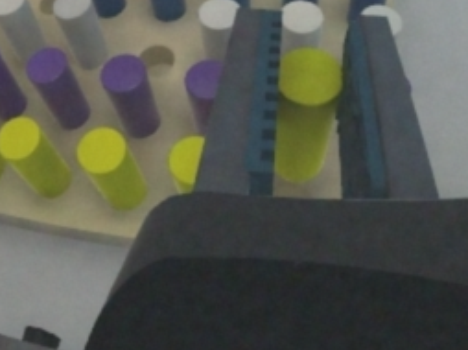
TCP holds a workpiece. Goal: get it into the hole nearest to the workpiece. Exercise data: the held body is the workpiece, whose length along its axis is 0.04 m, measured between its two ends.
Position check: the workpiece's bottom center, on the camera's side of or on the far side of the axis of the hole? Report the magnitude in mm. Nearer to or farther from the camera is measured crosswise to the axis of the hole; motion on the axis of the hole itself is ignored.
4.1 mm to the far side

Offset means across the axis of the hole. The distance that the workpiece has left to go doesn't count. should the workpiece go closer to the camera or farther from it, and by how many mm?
closer to the camera, 4.1 mm

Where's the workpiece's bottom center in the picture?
(297, 158)

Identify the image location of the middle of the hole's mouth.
(290, 203)

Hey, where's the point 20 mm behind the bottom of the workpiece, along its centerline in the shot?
(302, 123)

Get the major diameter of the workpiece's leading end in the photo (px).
53

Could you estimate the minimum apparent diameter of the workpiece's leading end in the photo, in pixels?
47

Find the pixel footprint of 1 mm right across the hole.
3.2

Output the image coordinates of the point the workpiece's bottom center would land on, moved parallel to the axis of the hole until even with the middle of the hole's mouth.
(292, 191)

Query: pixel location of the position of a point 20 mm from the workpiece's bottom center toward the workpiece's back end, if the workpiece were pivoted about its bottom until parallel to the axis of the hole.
(302, 122)
